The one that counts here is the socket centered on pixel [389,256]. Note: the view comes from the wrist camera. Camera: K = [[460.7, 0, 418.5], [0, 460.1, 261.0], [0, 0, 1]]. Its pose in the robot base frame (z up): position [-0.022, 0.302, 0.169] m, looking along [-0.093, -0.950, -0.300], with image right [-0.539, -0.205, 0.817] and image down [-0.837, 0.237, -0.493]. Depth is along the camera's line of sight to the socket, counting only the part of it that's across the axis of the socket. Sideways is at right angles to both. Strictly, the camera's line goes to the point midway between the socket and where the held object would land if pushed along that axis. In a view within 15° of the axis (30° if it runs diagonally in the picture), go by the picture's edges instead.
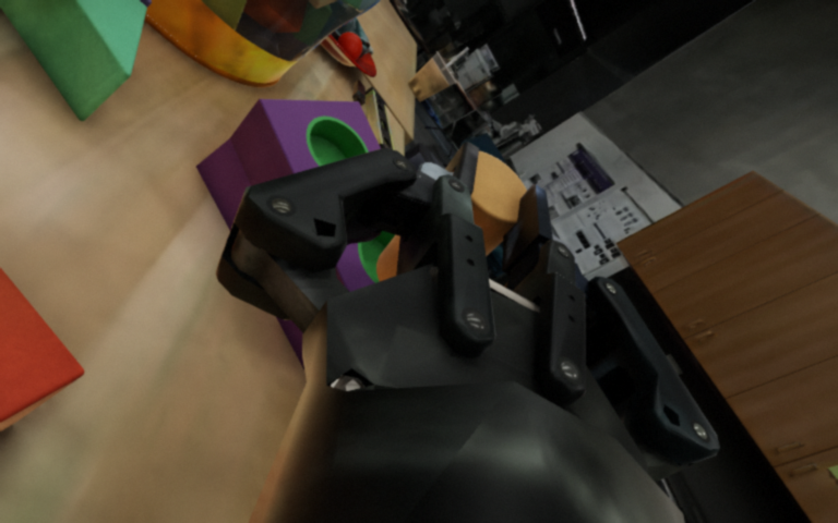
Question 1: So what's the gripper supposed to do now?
Tilt the held object's rear end 14° toward the bottom of the picture and 5° further from the camera, pivoting on its leading end. Move the held object 15.6 mm toward the top of the picture and 20.8 mm further from the camera. Then guide it straight in.
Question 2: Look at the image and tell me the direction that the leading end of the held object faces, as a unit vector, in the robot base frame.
[-0.25, -0.44, -0.86]
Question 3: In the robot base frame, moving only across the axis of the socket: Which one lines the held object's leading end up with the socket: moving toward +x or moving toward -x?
+x
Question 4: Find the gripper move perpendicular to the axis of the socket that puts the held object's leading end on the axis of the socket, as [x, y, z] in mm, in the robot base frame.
[13.2, -20.5, 9.1]
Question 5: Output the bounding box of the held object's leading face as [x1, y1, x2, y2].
[375, 247, 440, 310]
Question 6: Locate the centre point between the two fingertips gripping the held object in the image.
(491, 185)
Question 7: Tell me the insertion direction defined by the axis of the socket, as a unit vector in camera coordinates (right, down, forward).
[-0.66, 0.35, 0.66]
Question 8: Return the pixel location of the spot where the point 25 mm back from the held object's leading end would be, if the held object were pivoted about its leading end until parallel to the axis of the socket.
(442, 260)
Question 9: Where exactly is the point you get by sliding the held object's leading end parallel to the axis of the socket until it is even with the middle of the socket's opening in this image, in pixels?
(380, 292)
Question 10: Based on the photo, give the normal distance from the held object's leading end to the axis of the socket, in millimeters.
26.0
